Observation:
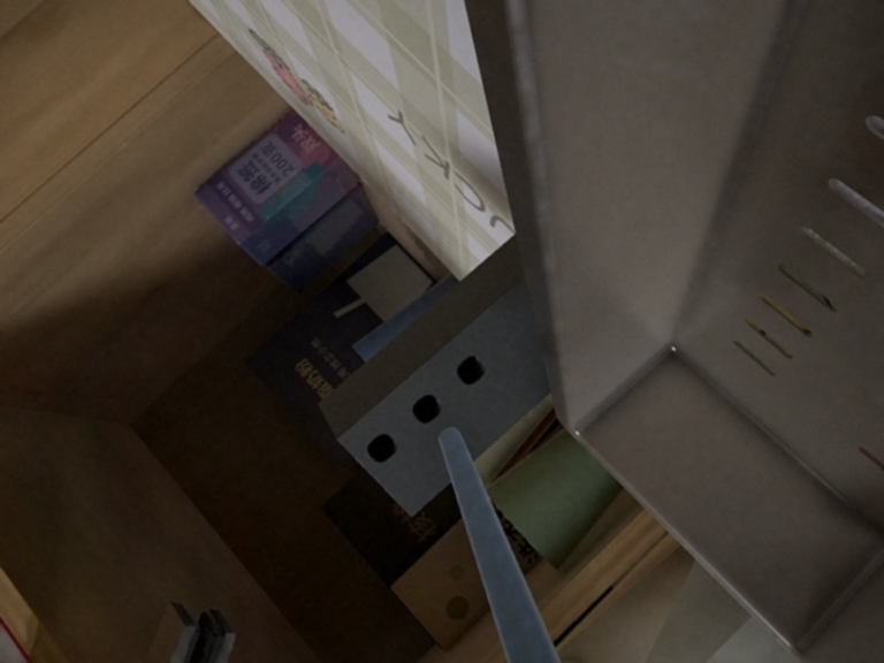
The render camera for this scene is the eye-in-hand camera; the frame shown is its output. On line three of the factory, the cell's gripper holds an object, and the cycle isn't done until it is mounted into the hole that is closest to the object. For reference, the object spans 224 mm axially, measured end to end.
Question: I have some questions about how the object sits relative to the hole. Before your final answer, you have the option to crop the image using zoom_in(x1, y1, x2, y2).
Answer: zoom_in(350, 320, 520, 490)
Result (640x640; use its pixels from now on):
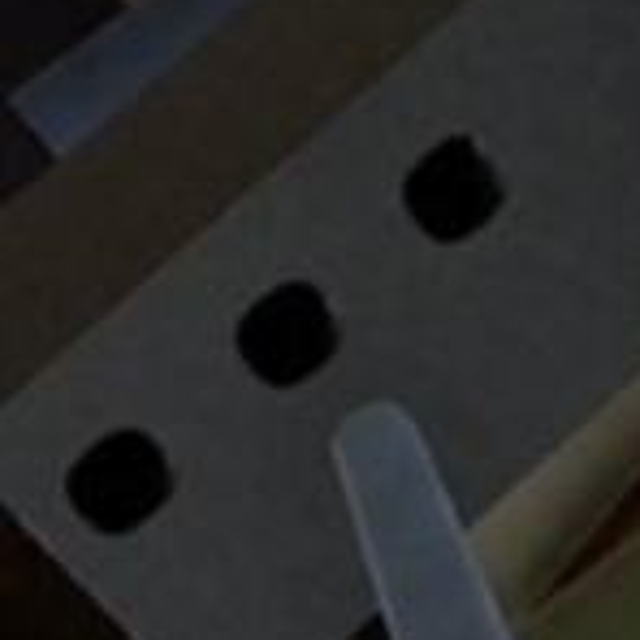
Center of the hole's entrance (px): [289, 334]
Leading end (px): [374, 436]
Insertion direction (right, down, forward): [-0.34, -0.27, 0.90]
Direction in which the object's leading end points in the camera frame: [-0.14, -0.27, 0.95]
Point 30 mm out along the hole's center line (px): [453, 519]
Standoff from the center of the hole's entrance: 24.1 mm
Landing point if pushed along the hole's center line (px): [251, 296]
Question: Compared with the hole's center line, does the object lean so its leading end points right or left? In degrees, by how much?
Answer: Right, 12°
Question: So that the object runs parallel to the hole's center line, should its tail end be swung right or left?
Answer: Right
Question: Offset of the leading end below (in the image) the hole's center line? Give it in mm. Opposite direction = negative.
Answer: -3.2
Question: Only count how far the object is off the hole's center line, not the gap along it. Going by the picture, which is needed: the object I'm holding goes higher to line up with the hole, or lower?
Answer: lower
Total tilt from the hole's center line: 12°
